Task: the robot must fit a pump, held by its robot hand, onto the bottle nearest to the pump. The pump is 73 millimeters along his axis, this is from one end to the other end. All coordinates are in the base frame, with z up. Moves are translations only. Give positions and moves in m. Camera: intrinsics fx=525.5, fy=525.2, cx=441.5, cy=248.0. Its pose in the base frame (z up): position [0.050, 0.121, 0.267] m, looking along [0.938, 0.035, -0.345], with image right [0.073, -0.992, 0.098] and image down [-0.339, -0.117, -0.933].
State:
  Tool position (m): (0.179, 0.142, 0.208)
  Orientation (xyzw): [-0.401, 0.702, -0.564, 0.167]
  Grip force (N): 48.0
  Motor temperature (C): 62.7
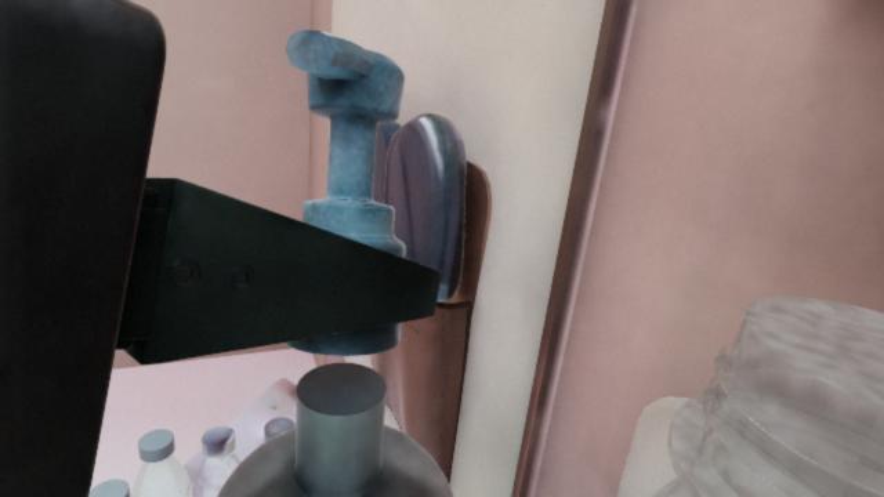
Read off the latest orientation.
[-0.401, 0.702, -0.564, 0.167]

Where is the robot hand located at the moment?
(0.179, 0.142, 0.208)

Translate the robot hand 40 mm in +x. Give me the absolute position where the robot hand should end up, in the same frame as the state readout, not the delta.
(0.219, 0.142, 0.208)
